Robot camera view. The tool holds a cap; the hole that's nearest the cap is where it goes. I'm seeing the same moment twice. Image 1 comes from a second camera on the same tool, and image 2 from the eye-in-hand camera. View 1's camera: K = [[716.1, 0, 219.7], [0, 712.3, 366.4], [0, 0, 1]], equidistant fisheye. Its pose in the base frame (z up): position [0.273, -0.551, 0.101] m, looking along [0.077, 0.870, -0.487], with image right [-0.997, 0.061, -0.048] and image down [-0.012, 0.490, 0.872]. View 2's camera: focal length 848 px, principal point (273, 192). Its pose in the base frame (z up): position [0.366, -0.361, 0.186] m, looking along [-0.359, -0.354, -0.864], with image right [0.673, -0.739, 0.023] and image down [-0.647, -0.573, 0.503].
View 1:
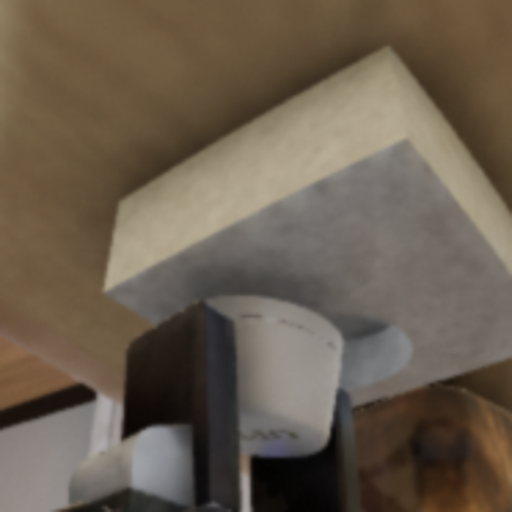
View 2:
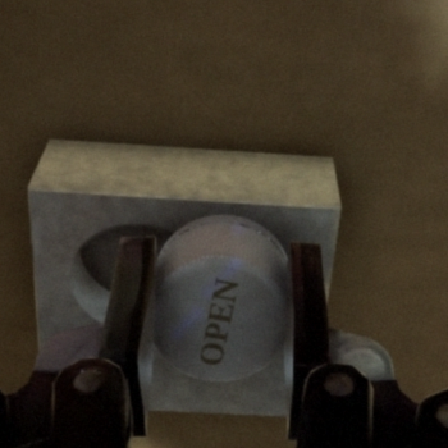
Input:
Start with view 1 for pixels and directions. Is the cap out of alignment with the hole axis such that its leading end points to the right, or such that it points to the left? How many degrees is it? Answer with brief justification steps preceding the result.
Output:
Leading end at (263, 333)
20 mm back along its center line: (247, 429)
If it were straight, that would be at (261, 426)
The difference has a component of 14.4 px to the left
At about 5.45 px/mm, that's 14.4 / 5.45 = 2.6 mm
Its back end leans asin(2.6 / 20) = 7° that way, so its leading end points to the right
Answer: 7 deg right
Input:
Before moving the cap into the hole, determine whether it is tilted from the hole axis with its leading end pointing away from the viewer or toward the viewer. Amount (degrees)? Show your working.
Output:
If it were straight, the cap would be seen about 58° from end-on
It's seen about 65° from end-on
Its back end leans 65 - 58 = 7° away from the viewer, so its leading end points toward the viewer
Answer: 7 deg toward
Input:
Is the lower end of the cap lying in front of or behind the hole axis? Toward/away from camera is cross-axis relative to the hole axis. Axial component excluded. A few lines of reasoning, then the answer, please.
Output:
View 1: leading end at (263, 333), hole at (337, 354)
View 2: leading end at (222, 276), hole at (138, 280)
Let g be the gap along the axis, d the offset away from view 1's camera, and s the offset to the right in view 1
s ≈ -15.0 mm
In view 1 it looks -4.7 mm out along the axis: 0.86 g + 0.5 d + 0.03 s = -4.7
In view 2 it looks 18.8 mm across the axis (right is positive): -0.89 d - 0.45 s = 18.8
Solving: g = 2.9 mm, d = -13.5 mm
Answer: in front
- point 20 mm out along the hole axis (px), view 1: (339, 440)
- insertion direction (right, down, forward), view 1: [0.05, -0.87, 0.49]
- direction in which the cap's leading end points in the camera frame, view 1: [0.17, -0.91, 0.37]
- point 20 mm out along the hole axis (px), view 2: (127, 336)
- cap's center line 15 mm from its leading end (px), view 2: (220, 307)
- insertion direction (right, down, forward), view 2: [-0.02, -0.50, 0.86]
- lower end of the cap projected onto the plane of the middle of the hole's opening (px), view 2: (223, 269)
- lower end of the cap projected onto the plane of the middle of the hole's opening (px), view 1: (263, 320)
